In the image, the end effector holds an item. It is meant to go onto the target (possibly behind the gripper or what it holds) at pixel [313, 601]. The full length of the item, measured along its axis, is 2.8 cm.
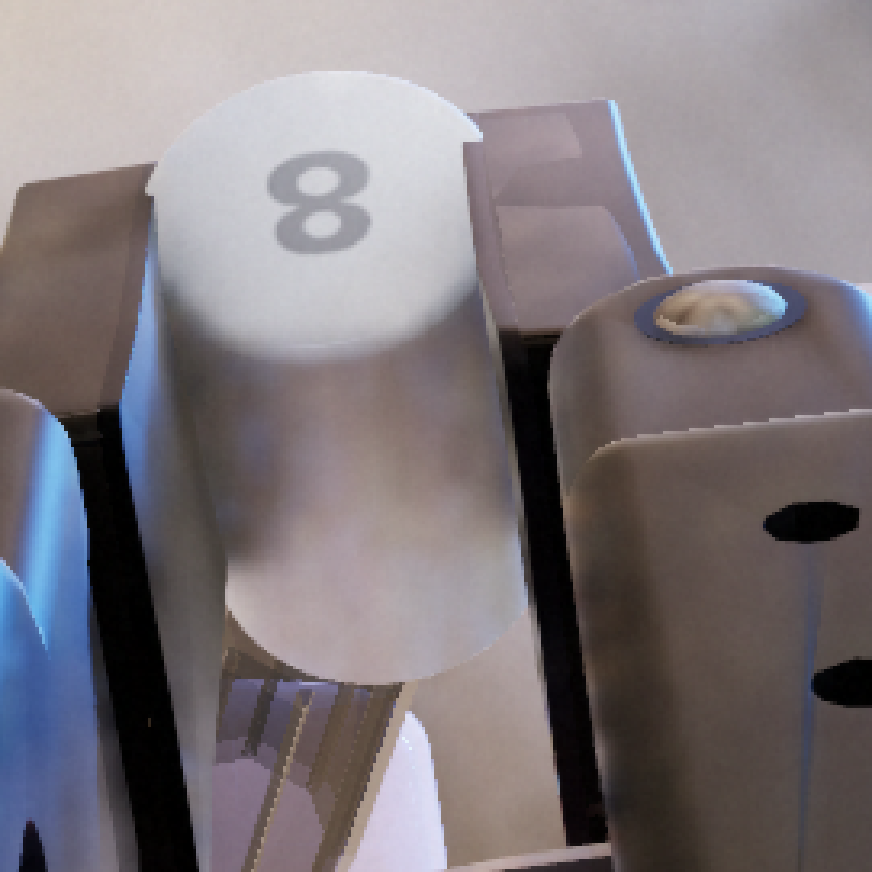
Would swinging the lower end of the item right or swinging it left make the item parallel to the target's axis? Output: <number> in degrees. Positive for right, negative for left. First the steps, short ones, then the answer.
Lower end at (382, 535)
20 mm back along its center line: (338, 302)
If it were straight, that would be at (461, 290)
The difference has a component of 113.7 px left
At about 20.97 px/mm, that's 113.7 / 20.97 = 5.4 mm
Its back end leans asin(5.4 / 20) = 16° that way, so its lower end points right
Answer: -16

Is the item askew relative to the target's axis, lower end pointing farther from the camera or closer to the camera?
farther

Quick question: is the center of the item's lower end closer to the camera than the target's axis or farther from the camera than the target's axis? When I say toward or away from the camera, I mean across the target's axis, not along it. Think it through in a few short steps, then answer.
Lower end at (382, 535), target at (313, 601)
Gap along the axis ≈ 6.1 mm
Pushed straight on, it lands at (360, 602)
Its miss has a component of 13.5 px farther from the camera
Scale that way ≈ 15.44 px/mm
Offset = 13.5 / 15.44 = 0.9 mm
Answer: farther
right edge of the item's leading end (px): (548, 565)
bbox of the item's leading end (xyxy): [214, 395, 552, 686]
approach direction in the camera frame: [-0.17, 0.72, 0.67]
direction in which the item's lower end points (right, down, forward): [0.13, 0.70, 0.71]
